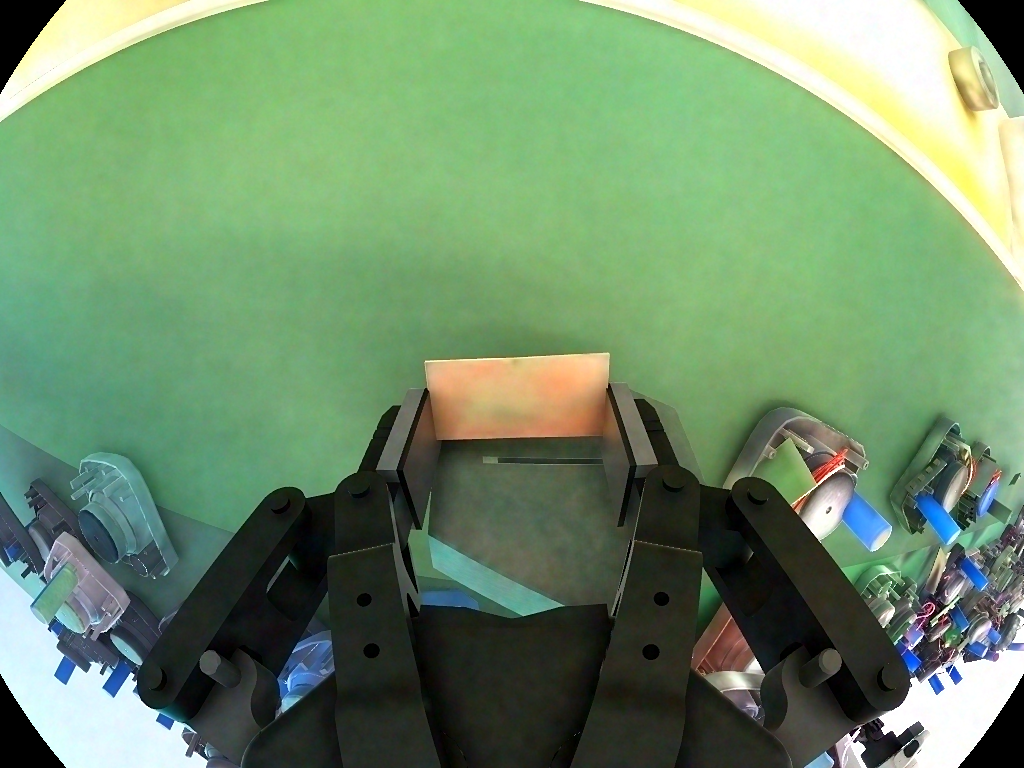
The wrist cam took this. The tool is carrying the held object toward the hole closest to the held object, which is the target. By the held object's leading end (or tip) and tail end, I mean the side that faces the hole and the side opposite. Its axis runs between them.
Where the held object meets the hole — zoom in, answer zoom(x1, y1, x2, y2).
zoom(280, 210, 750, 680)
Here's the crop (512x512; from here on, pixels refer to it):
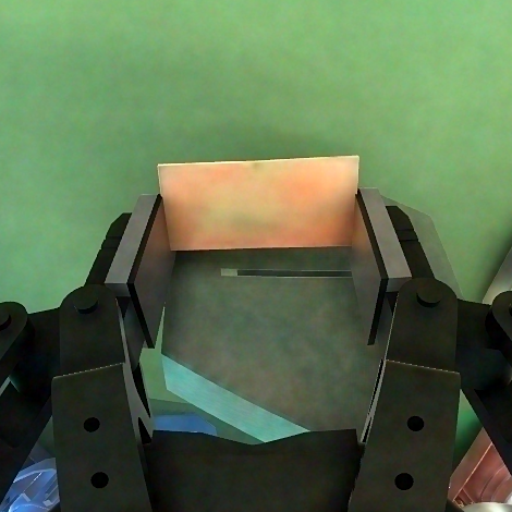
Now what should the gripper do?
Swing the held object's tail end 15 degrees right and 15 degrees towards the camera, pivoting on its leading end. Roll it 6 degrees counterclockwise, as seen from its tail end. Move the held object 19.8 mm right and 7.2 mm away from the camera. Then guide it straight in.
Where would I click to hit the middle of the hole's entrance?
[324, 273]
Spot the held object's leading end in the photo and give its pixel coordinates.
[259, 249]
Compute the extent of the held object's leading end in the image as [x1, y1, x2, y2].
[169, 244, 353, 252]
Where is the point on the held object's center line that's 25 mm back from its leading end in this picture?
[252, 163]
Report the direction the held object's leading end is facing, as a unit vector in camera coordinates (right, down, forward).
[0.08, 0.91, 0.41]
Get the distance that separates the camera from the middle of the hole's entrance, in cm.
13.5 cm
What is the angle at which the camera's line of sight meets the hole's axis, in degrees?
39 degrees
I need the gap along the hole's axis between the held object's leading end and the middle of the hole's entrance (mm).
11.7 mm
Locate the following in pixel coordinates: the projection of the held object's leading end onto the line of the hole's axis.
[333, 249]
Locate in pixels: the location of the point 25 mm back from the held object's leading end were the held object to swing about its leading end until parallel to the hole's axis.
[272, 180]
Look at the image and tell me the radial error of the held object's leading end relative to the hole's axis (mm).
21.0 mm
